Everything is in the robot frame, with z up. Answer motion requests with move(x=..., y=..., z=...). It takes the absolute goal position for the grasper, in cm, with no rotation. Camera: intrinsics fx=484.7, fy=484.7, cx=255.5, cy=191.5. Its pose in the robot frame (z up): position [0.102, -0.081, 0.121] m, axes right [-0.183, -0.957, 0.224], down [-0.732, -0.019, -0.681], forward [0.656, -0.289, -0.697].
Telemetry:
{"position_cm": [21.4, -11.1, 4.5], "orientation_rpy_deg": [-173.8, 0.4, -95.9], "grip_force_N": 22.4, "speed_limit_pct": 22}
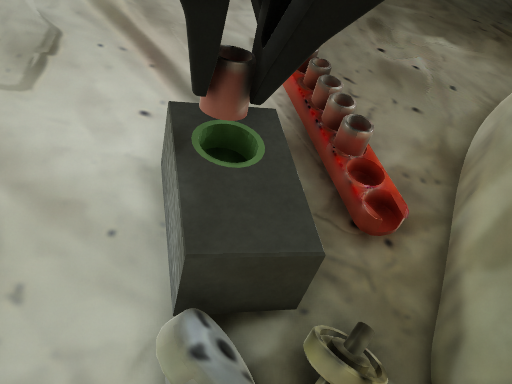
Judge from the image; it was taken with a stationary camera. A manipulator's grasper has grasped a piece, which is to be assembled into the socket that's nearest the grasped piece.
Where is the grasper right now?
[21.4, -11.1, 4.5]

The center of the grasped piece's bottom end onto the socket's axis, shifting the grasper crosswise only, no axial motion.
move(x=21.2, y=-11.4, z=4.5)

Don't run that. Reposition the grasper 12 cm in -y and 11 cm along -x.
move(x=10.4, y=-23.1, z=4.5)
